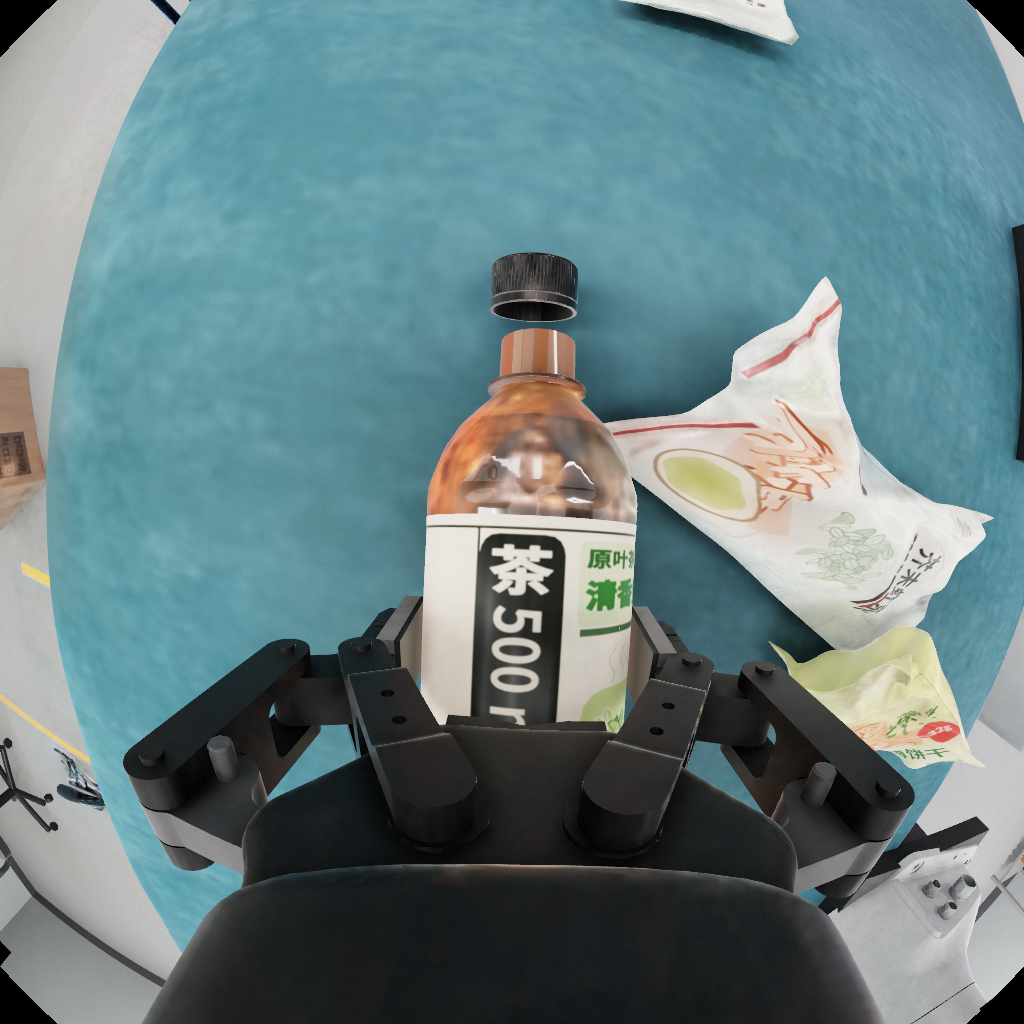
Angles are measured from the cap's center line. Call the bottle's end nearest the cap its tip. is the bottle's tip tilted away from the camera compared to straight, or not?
yes

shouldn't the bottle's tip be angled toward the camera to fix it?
yes

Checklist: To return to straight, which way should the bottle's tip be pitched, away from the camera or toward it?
The tip should be pitched 14° toward the camera.

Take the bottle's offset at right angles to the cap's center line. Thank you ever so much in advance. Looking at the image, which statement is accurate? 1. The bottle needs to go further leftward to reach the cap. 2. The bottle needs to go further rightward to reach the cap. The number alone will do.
1

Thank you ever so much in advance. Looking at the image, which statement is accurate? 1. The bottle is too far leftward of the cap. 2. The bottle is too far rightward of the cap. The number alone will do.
2

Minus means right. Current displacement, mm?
-2.2 mm
